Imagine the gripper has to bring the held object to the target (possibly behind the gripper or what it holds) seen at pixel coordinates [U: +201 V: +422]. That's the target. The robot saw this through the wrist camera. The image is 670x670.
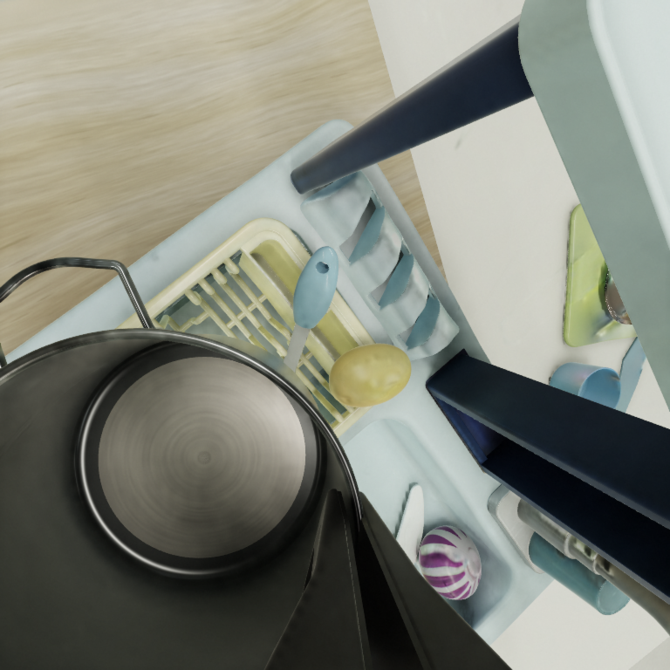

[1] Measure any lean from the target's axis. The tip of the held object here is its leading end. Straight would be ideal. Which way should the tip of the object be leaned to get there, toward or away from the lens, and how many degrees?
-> Toward the lens, 11.0°
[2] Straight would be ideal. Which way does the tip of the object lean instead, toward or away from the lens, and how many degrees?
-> Away from the lens, 11.0°
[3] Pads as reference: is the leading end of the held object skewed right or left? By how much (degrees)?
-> 0.9° left
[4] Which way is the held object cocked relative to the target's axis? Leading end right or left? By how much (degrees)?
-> 11.9° right
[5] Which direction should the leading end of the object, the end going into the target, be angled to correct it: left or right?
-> left
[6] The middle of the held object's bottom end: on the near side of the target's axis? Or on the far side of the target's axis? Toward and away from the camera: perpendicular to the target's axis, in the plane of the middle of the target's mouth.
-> near side
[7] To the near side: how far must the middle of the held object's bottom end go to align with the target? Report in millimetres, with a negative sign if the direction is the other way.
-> -17
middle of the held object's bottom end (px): [204, 457]
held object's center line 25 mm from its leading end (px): [189, 480]
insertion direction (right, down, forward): [-0.32, -0.19, 0.93]
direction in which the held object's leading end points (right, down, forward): [-0.10, -0.01, 0.99]
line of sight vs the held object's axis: 18.8°
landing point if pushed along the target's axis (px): [198, 391]
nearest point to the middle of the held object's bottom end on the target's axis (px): [208, 500]
